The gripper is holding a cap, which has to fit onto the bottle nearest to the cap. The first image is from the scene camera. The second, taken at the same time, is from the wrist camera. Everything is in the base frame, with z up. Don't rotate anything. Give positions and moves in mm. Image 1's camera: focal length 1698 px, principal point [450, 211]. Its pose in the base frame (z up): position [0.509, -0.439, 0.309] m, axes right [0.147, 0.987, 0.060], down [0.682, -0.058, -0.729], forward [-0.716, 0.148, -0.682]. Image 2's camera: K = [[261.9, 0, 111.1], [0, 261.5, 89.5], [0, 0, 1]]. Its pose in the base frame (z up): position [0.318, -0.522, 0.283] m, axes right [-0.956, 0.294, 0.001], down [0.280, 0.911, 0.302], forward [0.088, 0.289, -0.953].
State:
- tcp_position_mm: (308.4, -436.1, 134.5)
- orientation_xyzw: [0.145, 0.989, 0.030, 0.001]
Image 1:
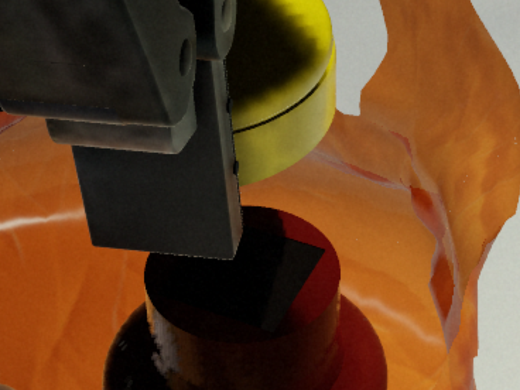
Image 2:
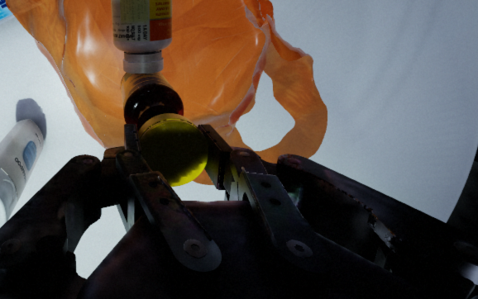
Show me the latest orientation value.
[0.145, 0.989, 0.030, 0.001]

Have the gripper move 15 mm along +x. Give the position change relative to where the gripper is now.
(15.0, 0.0, 0.0)
